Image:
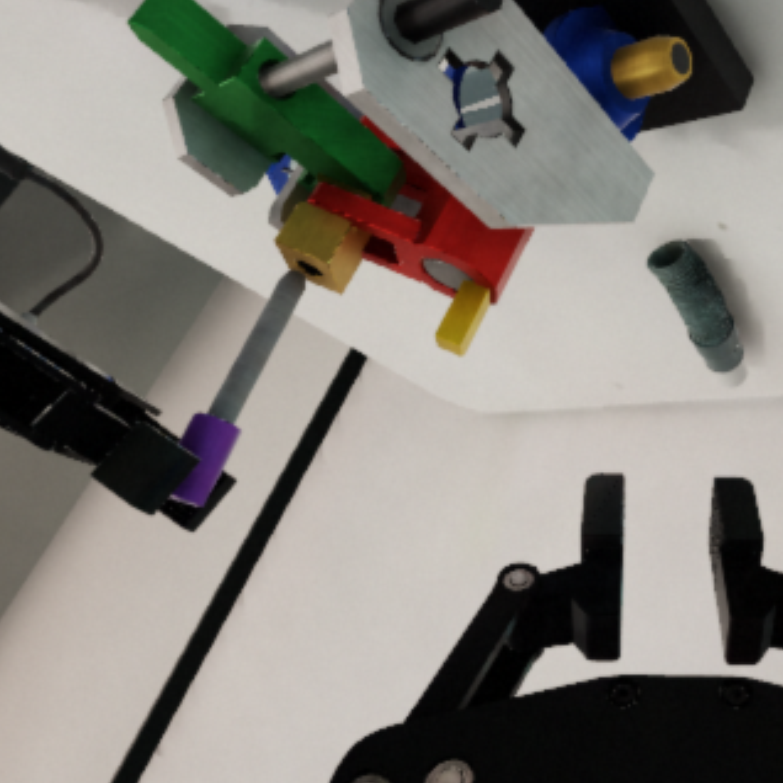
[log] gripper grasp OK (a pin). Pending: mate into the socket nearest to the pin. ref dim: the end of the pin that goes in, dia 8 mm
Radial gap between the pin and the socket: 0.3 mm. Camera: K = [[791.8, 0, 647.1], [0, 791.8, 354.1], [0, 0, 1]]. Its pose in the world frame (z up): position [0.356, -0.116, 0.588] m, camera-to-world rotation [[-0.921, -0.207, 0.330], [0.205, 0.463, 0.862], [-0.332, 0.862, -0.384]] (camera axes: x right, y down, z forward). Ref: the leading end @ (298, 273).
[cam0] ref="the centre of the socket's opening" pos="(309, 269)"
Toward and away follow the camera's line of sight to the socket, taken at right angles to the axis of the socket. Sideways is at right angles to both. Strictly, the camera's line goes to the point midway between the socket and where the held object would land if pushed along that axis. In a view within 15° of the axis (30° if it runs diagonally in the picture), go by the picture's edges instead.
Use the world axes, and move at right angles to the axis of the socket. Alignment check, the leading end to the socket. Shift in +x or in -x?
-x

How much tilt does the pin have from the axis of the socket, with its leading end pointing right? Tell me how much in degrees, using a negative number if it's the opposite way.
-3

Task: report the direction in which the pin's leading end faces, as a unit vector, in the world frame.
[0.06, -0.01, -1.00]

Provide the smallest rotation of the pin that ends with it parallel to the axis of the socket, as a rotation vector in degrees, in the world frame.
[0, 4, 0]

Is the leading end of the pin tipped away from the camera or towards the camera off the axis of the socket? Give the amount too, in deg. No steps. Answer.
away, 2°

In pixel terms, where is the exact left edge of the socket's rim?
(295, 261)

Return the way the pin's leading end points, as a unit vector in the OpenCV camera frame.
[0.27, -0.88, 0.40]

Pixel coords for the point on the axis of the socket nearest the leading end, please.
(304, 276)

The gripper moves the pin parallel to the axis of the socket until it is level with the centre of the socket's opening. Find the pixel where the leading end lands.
(302, 265)
